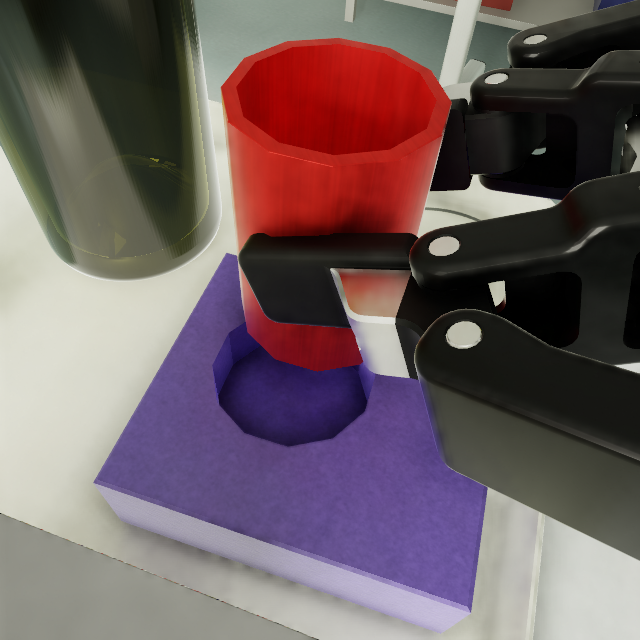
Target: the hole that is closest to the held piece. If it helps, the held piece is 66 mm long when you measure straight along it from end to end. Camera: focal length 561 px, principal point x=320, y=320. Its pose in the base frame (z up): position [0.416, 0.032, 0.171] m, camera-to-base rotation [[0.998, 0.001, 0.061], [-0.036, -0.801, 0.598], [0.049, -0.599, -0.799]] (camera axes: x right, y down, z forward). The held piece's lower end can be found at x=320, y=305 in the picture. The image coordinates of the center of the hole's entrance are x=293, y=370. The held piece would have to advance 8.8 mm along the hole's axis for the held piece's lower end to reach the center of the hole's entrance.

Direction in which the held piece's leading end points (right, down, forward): [-0.05, 0.61, 0.79]
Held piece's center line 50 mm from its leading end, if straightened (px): x=332, y=162
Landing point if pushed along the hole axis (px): x=319, y=323
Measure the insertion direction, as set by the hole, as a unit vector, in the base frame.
[0.00, 0.00, -1.00]
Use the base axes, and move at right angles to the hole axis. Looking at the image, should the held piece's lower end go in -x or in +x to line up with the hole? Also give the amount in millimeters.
-x, 7.7 mm
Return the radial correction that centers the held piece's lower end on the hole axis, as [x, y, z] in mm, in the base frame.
[-7.7, -16.6, 0.0]
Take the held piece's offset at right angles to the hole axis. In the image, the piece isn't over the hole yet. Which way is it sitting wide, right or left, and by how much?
Right, 6.6 mm
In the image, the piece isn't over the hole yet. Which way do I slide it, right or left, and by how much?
Left, 6.6 mm
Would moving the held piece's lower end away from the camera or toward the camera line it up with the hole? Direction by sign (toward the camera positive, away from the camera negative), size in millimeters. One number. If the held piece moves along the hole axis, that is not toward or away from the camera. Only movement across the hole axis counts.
17.0
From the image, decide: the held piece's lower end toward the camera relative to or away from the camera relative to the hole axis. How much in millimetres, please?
Away, 17.0 mm
